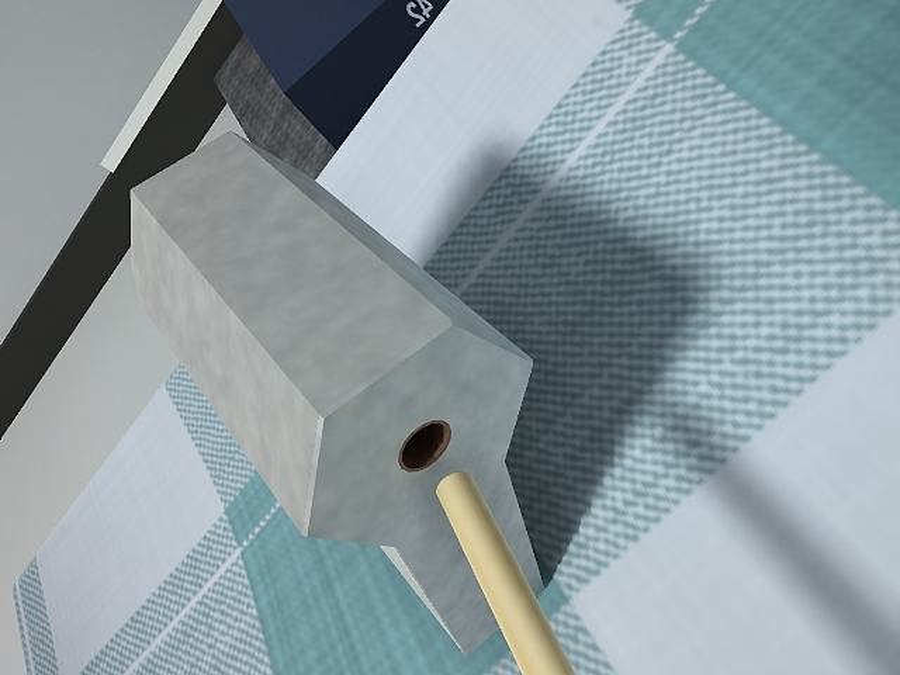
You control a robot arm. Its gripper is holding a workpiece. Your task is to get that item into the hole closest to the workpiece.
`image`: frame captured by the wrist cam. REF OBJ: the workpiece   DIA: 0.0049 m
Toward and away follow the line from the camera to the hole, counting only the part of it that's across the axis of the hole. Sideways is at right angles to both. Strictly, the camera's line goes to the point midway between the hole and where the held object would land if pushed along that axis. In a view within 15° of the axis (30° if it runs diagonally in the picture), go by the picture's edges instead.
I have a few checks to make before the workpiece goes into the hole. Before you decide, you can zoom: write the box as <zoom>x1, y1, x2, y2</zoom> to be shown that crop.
<zoom>290, 380, 550, 640</zoom>
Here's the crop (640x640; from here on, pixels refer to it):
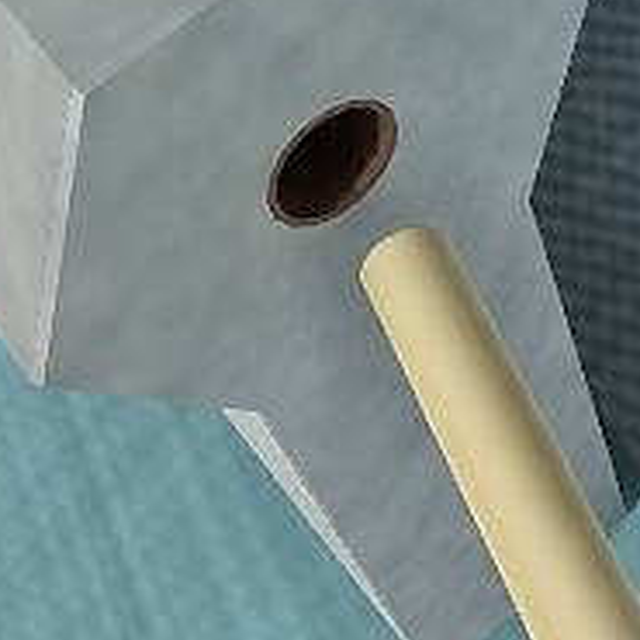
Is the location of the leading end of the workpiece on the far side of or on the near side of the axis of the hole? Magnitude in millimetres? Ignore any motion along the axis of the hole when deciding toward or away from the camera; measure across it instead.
5.5 mm to the far side
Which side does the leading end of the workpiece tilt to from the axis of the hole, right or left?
Right
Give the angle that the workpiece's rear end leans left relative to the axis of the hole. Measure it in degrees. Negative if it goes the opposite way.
14
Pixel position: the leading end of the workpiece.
(402, 252)
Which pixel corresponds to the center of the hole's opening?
(333, 163)
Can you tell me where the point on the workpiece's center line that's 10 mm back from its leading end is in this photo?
(482, 414)
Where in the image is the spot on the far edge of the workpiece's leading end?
(420, 272)
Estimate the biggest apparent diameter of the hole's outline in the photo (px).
137
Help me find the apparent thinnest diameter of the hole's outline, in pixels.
78
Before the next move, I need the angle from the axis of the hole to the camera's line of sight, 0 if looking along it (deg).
55
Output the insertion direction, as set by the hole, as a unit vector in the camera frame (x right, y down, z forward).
[-0.58, -0.51, 0.63]
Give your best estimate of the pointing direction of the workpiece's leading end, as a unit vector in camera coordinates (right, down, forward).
[-0.38, -0.64, 0.67]
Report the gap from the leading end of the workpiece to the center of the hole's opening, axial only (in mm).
3.0
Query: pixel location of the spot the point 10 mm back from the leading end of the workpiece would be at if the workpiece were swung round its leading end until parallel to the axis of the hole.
(525, 384)
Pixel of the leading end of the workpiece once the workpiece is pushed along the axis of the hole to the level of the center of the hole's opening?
(368, 216)
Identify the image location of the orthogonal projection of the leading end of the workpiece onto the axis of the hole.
(368, 200)
